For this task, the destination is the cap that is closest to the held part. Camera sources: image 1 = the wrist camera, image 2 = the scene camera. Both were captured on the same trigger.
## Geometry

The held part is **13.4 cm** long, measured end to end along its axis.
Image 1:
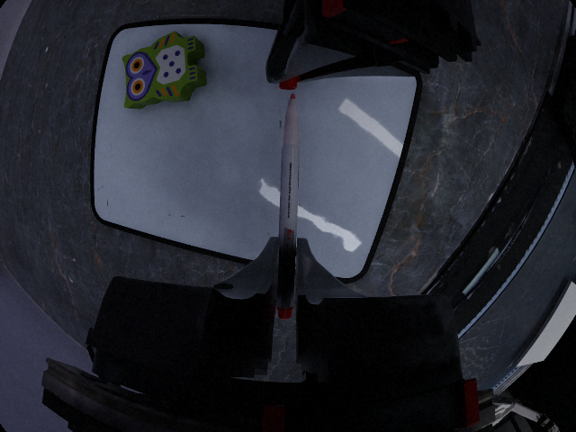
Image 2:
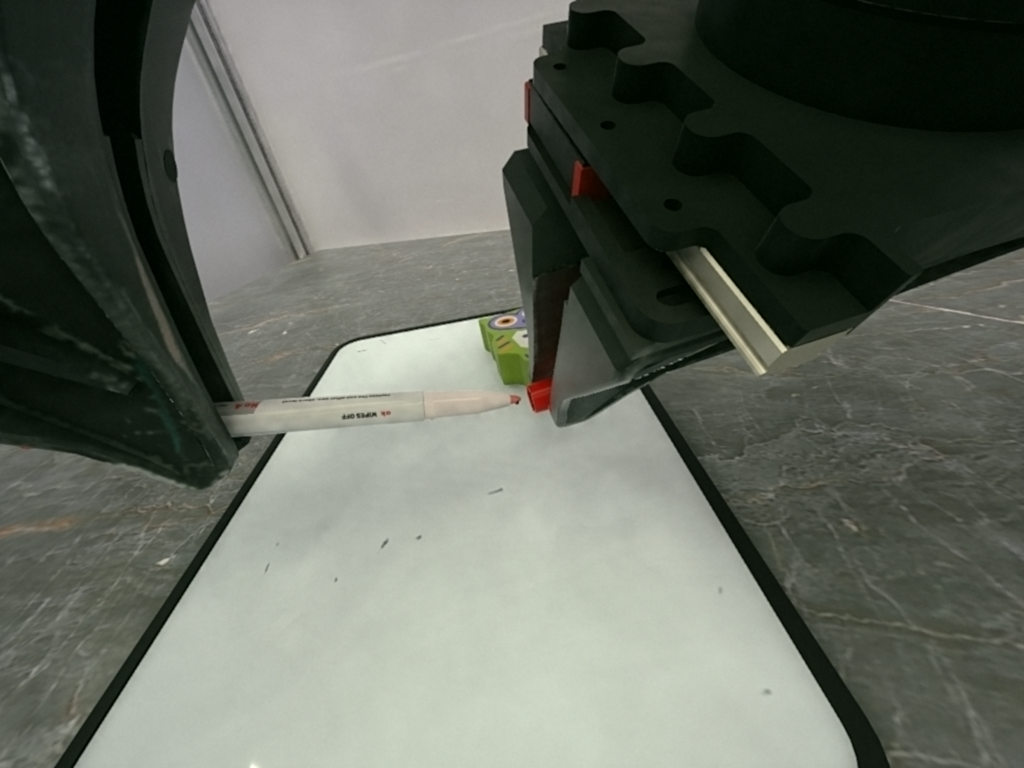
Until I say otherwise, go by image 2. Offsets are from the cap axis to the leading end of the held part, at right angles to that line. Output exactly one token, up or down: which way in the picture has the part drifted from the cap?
up

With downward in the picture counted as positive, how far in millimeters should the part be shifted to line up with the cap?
+1.1 mm

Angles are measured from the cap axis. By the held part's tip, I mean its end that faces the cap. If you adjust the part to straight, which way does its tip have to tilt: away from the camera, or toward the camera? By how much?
Toward the camera, 9 degrees

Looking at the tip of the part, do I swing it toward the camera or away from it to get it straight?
Toward

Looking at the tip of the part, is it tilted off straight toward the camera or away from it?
Away

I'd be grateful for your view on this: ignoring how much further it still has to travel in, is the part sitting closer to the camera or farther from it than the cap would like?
closer

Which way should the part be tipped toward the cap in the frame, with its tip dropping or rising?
rising

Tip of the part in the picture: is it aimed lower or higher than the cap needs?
lower
